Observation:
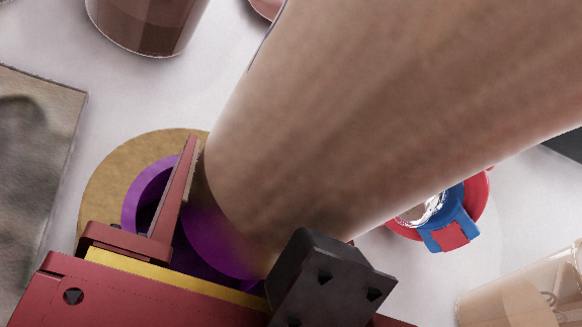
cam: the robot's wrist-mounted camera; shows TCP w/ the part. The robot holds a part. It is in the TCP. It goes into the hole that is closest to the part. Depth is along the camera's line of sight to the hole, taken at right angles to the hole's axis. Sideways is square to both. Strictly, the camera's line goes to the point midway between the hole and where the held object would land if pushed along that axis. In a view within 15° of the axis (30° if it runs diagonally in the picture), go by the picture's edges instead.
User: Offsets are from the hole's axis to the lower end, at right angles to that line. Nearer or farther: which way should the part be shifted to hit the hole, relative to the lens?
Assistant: Nearer

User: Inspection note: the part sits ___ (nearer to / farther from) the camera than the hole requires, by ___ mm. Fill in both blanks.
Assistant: Farther from, 16.0 mm

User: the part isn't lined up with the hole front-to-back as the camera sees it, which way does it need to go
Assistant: forward, toward the camera

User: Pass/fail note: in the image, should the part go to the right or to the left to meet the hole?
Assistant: To the left

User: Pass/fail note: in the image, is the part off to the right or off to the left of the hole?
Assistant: Off to the right
